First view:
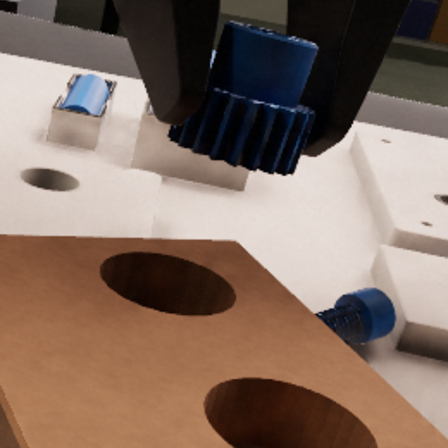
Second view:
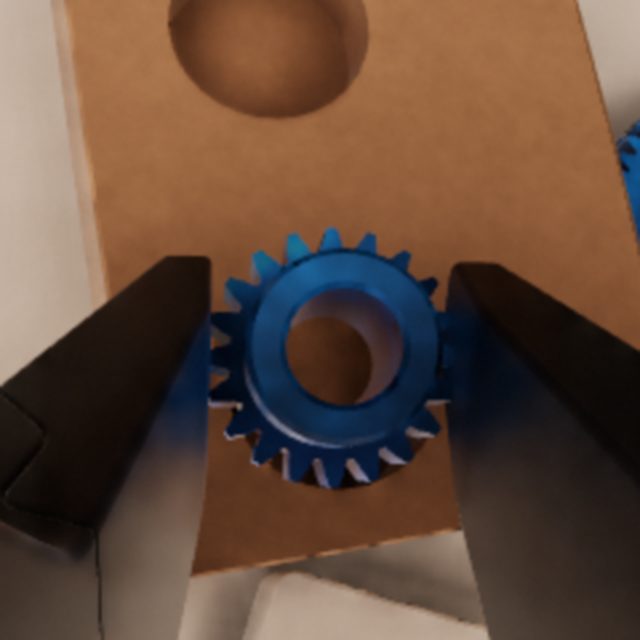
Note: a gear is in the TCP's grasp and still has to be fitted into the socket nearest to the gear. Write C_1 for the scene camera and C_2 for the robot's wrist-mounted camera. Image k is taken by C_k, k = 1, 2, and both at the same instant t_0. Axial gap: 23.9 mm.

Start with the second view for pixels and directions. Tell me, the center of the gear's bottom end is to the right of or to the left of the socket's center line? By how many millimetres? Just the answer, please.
left, 6.1 mm
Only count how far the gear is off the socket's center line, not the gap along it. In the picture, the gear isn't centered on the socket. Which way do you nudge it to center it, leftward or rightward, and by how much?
Rightward, 6.1 mm
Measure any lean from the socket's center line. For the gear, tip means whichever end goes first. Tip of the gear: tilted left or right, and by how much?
Right by 6°
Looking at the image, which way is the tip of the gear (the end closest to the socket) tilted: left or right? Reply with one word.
right
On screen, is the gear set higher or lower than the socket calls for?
lower
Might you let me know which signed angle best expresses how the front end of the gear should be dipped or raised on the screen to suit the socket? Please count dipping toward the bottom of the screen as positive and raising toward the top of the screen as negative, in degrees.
+6°
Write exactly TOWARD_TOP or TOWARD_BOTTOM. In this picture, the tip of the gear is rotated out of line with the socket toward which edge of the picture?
TOWARD_TOP
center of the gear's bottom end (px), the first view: [230, 154]
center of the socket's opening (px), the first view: [167, 282]
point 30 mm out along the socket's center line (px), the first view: [209, 120]
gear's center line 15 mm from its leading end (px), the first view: [260, 66]
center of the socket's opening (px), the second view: [336, 379]
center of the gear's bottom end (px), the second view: [323, 365]
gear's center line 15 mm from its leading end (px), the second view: [338, 351]
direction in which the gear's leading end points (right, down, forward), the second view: [0.00, 0.16, 0.99]
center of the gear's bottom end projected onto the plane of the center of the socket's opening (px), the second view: [282, 402]
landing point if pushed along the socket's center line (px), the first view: [196, 278]
